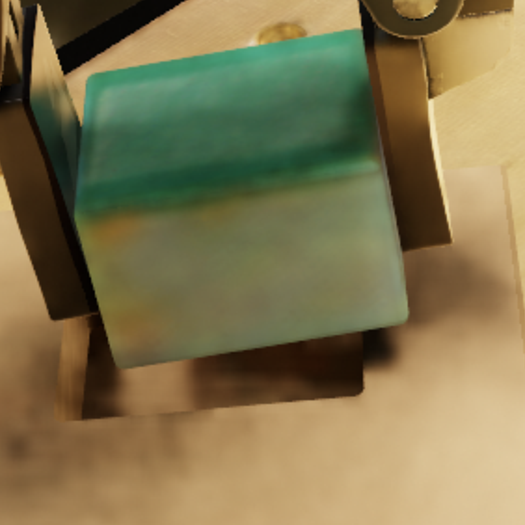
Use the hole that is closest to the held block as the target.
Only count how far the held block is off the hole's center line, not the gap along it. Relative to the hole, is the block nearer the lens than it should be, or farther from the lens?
Farther

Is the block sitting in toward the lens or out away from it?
out

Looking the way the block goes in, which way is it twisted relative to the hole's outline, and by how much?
Counterclockwise, 2°

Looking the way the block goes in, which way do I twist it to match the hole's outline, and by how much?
Clockwise, 2°

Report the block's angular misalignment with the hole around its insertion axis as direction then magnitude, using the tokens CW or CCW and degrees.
CCW 2

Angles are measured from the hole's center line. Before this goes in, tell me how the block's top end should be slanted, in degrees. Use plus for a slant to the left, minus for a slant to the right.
-3°

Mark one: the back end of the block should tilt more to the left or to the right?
right

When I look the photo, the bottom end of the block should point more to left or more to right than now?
left

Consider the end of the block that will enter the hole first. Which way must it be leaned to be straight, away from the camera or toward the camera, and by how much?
Away from the camera, 4°

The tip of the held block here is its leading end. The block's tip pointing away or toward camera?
toward

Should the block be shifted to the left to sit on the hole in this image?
Yes
